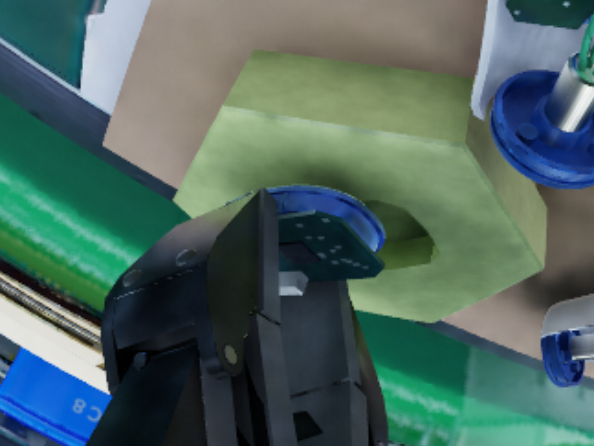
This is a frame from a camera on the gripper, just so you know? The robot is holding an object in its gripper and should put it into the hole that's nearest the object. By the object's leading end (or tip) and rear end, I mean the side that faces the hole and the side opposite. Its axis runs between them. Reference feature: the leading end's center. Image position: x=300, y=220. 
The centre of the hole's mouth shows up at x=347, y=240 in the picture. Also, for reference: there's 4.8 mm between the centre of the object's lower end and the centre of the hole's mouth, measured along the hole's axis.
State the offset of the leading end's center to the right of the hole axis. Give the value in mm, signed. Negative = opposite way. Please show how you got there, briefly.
Leading end at x=300, y=220, hole at x=347, y=240
Gap along the axis ≈ 4.8 mm
Pushed straight in, it lands at x=305, y=205
Its miss has a component of 50.4 px left
Scale that way ≈ 3.58 px/mm
Offset = 50.4 / 3.58 = 14.1 mm
Answer: -14.1
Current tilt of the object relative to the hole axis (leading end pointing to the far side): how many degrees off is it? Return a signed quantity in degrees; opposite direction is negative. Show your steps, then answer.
Leading end at x=300, y=220
10 mm back along its center line: x=289, y=250
If it were straight, that would be at x=289, y=251
The difference has a component of 0.2 px to the near side
At about 1.72 px/mm, that's 0.2 / 1.72 = 0.1 mm
Its rear end leans asin(0.1 / 10) = 1° that way, so its leading end points to the far side
Answer: 1
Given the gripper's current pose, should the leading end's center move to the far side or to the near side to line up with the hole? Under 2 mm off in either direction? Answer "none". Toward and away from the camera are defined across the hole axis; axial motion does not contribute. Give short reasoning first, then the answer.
Leading end at x=300, y=220, hole at x=347, y=240
Gap along the axis ≈ 4.8 mm
Pushed straight in, it lands at x=305, y=205
Its miss has a component of 20.6 px to the near side
Scale that way ≈ 1.79 px/mm
Offset = 20.6 / 1.79 = 11.5 mm
Answer: far side
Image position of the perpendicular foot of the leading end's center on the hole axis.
x=343, y=254
